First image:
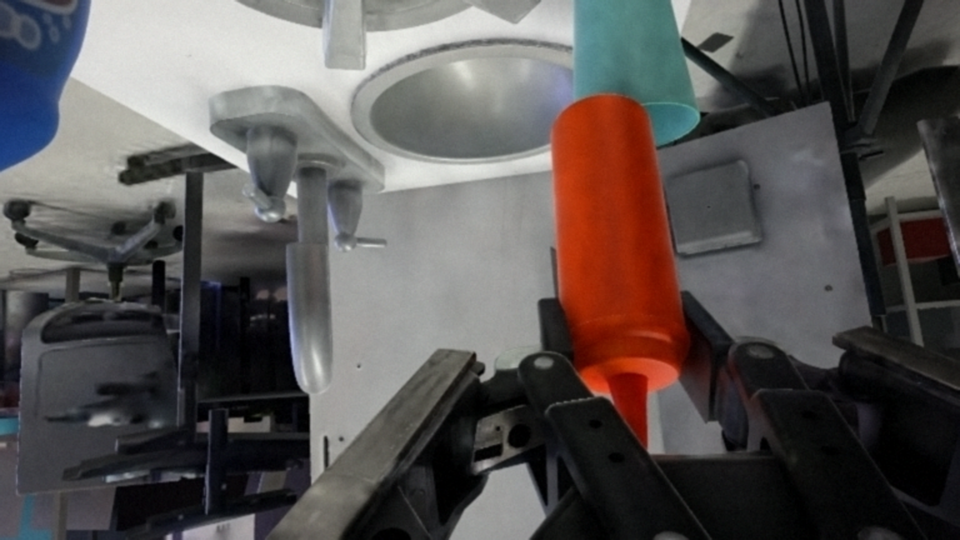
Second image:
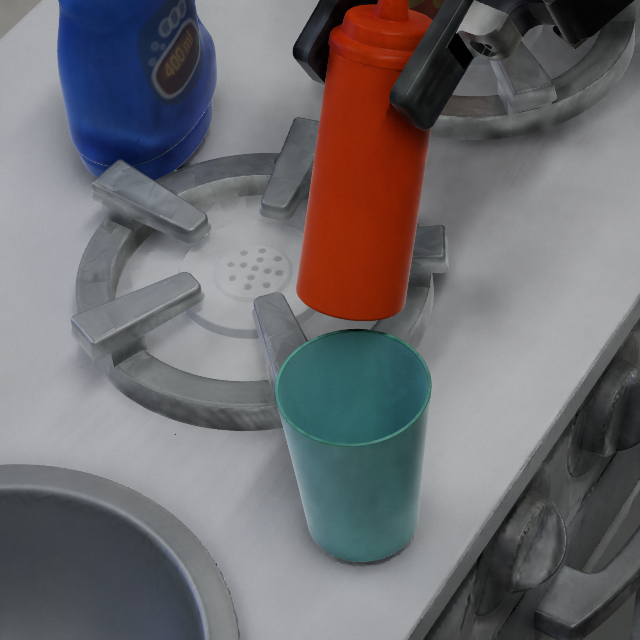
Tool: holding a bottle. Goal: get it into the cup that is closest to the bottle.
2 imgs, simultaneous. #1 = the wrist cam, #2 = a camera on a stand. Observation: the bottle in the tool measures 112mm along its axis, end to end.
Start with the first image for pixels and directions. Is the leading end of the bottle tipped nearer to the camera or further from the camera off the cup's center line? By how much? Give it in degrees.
Further, 23.8 deg
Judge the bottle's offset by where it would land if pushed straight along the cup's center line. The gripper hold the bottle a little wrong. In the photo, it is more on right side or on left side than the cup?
Left side
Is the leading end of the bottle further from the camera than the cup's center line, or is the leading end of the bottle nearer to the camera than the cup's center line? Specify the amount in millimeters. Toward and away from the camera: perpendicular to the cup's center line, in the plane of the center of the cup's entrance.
Nearer, 26.7 mm
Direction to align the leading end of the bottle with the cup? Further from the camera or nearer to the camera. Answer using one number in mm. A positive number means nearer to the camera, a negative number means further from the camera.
-26.7
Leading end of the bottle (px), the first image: (599, 131)
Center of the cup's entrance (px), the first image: (635, 130)
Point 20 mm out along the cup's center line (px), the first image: (641, 178)
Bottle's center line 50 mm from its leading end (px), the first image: (612, 246)
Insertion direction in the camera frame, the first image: [-0.07, -0.98, 0.16]
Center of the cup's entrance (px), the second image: (353, 385)
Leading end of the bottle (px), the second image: (350, 298)
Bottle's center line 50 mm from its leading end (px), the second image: (371, 151)
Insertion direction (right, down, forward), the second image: [0.06, 0.68, 0.73]
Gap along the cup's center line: 8.3 mm
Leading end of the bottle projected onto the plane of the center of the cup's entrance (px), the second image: (351, 316)
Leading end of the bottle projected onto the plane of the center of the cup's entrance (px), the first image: (597, 109)
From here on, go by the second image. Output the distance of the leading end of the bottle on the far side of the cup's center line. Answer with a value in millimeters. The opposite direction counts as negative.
29.6
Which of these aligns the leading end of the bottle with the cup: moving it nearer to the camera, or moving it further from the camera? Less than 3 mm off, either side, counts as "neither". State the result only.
Nearer
